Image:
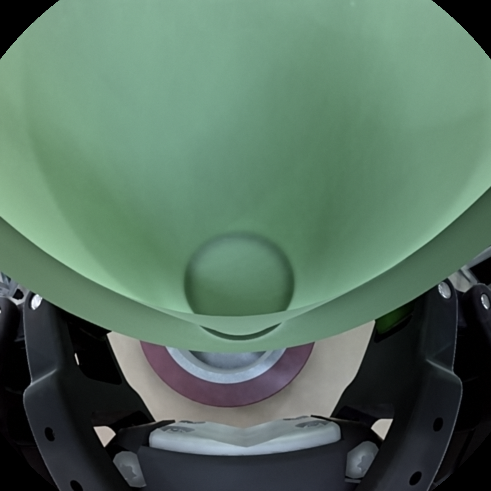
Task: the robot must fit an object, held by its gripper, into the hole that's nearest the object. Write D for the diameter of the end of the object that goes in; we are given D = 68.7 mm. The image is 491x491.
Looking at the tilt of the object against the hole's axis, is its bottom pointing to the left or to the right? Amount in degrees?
right, 0.5°
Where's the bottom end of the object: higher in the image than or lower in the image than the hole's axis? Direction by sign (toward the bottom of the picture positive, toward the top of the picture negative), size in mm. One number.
-17.1
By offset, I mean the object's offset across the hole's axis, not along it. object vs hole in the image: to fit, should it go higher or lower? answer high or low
low
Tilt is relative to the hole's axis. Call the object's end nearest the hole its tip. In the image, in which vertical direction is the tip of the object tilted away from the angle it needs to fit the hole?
Down
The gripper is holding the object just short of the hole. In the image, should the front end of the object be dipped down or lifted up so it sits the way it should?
up
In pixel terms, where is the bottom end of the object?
[239, 283]
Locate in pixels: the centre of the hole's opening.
[224, 314]
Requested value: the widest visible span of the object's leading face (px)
111 px
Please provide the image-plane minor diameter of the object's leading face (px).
104 px
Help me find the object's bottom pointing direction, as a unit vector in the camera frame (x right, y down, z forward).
[-0.02, 0.49, 0.87]
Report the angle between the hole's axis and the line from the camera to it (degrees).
7.4°
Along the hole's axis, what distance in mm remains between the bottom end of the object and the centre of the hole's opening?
Unclear from nearly end-on: probably 7 to 21 mm. A side view would settle it.
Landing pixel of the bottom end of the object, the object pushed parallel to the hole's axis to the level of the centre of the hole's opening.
[239, 287]
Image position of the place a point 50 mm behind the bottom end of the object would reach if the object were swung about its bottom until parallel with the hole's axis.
[238, 247]
